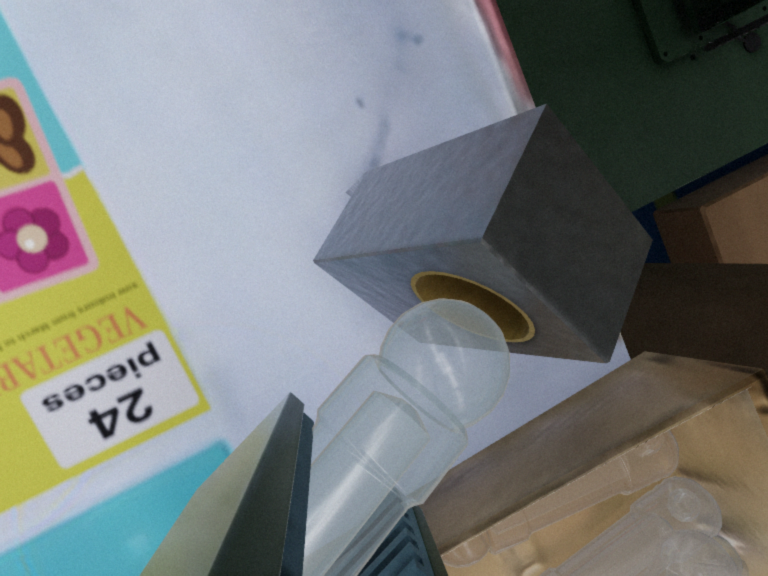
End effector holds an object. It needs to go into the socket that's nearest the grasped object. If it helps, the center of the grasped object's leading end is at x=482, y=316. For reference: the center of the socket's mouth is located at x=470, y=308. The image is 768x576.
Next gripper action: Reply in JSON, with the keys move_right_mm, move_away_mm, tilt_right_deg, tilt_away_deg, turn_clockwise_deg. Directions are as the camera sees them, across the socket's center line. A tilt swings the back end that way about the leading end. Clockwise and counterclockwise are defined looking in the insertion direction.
{"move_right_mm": -2.7, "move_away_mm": 5.0, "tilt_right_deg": 14, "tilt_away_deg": -1, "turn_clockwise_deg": 0}
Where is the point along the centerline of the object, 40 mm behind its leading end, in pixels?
x=337, y=493
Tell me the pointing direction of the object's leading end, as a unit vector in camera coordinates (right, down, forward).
[0.65, -0.72, 0.25]
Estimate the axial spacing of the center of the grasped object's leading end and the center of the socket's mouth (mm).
2 mm
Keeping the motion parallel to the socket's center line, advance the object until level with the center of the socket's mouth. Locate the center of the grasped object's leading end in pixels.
x=487, y=305
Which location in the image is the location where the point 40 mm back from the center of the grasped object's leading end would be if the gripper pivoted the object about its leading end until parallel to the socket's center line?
x=385, y=528
